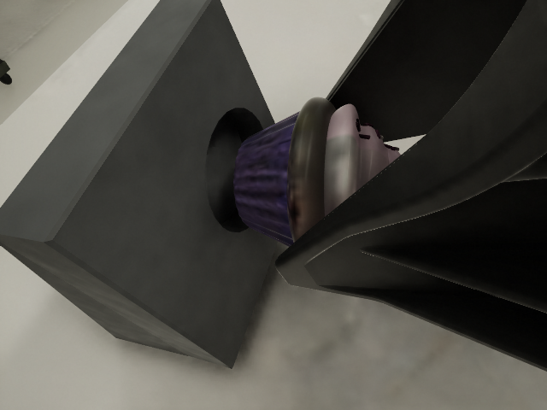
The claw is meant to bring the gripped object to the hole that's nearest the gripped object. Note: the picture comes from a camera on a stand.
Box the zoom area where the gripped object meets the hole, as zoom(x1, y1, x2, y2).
zoom(180, 30, 410, 260)
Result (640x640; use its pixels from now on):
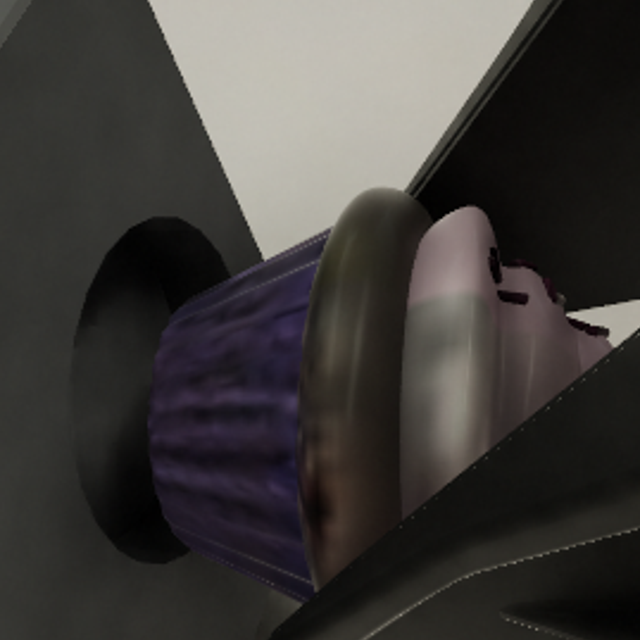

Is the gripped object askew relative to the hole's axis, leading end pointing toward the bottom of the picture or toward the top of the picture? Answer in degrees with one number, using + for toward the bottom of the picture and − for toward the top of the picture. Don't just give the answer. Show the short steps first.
Leading end at (189, 425)
30 mm back along its center line: (441, 423)
If it were straight, that would be at (430, 440)
The difference has a component of 16.5 px toward the top of the picture
At about 9.12 px/mm, that's 16.5 / 9.12 = 1.8 mm
Its rear end leans asin(1.8 / 30) = 3° that way, so its leading end points toward the bottom of the picture
Final answer: 3

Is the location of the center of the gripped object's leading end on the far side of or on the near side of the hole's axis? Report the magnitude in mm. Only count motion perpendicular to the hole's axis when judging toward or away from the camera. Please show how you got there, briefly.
Leading end at (189, 425), hole at (171, 393)
Gap along the axis ≈ 2.4 mm
Pushed straight in, it lands at (172, 424)
Its miss has a component of 2.5 px to the far side
Scale that way ≈ 4.29 px/mm
Offset = 2.5 / 4.29 = 0.6 mm
Final answer: far side, 0.6 mm

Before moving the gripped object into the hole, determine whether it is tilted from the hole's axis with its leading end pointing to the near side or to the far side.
near side
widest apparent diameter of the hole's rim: 348 px
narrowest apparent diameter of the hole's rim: 181 px
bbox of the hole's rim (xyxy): [68, 216, 249, 564]
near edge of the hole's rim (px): (68, 384)
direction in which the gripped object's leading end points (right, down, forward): [-0.96, -0.01, 0.29]
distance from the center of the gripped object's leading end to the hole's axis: 3.8 mm
